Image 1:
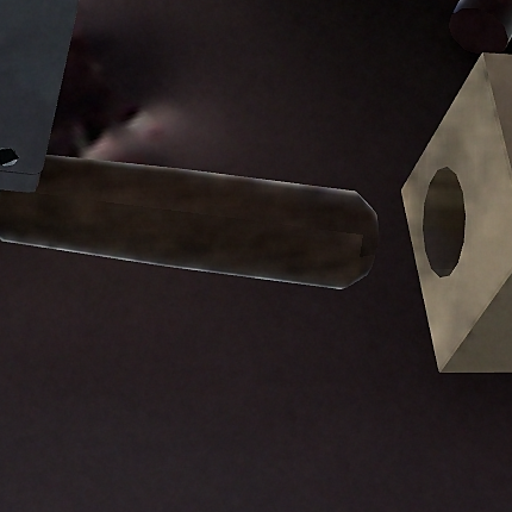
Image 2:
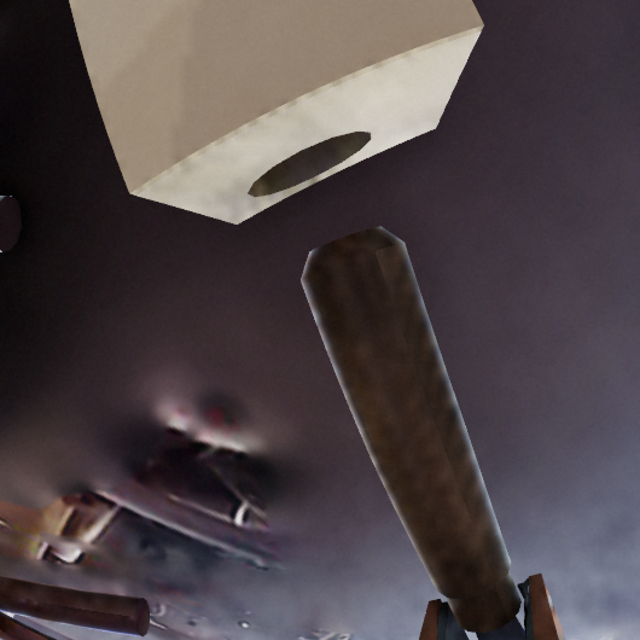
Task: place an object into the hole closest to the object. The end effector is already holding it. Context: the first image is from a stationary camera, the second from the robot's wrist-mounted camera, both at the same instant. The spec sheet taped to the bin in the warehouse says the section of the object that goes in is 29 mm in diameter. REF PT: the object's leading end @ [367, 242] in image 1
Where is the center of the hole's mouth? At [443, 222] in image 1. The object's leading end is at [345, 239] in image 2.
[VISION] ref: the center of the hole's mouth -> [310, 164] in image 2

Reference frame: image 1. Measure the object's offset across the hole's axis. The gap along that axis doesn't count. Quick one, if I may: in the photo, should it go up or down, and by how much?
Up, 6.5 mm
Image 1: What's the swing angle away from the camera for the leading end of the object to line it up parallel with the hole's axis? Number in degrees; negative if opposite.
3
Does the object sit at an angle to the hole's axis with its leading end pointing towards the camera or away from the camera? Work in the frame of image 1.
Towards
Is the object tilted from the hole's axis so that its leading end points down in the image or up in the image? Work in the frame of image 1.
Down
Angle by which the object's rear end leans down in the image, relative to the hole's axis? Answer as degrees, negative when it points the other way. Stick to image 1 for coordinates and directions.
-6
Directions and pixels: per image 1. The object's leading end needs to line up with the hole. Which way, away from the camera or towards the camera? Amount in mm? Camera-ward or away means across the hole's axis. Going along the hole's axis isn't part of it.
Towards, 10.7 mm
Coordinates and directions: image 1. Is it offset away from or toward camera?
Away
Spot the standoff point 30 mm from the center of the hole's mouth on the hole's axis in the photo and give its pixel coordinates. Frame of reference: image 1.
[346, 219]
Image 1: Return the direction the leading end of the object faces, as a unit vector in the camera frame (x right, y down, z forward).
[0.94, 0.13, 0.32]
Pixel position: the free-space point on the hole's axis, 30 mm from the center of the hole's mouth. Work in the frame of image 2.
[361, 275]
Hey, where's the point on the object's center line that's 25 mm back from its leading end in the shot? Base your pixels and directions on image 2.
[376, 329]
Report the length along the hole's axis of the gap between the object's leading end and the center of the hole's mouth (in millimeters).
19.5 mm
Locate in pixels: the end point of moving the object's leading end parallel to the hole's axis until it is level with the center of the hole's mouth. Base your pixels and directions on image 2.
[315, 173]
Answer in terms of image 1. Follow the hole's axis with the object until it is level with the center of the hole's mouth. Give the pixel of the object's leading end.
[429, 244]
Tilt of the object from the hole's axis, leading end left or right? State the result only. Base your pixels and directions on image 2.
Right
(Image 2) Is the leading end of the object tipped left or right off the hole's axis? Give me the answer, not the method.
Right
